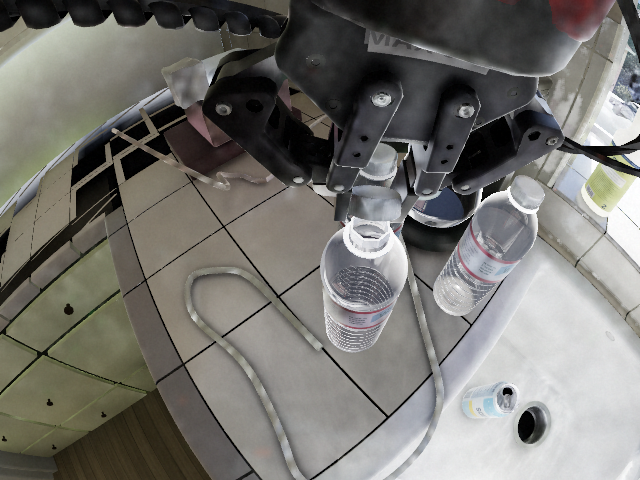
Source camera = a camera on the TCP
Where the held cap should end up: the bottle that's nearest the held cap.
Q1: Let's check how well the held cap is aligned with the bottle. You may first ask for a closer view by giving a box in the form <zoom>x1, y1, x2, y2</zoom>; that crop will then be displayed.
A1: <zoom>340, 150, 450, 260</zoom>
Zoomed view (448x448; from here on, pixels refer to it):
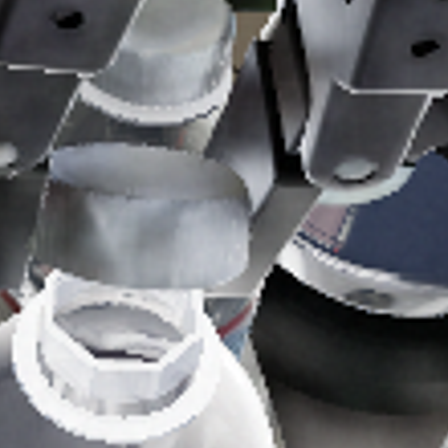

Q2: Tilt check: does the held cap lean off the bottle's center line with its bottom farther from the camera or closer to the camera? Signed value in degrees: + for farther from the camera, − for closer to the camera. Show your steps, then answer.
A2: If it were straight, the held cap would be seen about 42° from end-on
It's seen about 71° from end-on
Its upper end leans 71 - 42 = 29° farther from the camera, so its bottom points closer to the camera
So: -29

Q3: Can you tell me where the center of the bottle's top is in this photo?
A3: x=124, y=304

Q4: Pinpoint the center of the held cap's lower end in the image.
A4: x=135, y=251

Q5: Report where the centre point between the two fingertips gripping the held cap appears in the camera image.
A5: x=112, y=232

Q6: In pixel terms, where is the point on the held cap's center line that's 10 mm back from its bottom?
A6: x=142, y=179

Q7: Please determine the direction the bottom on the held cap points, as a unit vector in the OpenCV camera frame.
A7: [-0.02, 0.90, 0.43]

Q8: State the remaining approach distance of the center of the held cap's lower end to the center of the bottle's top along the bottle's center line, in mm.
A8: 12.1 mm

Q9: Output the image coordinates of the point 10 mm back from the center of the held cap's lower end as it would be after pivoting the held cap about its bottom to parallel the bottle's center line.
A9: x=143, y=199

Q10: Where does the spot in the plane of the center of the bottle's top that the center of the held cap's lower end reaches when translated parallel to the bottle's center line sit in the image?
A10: x=127, y=307

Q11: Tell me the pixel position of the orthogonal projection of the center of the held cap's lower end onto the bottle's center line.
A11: x=132, y=247
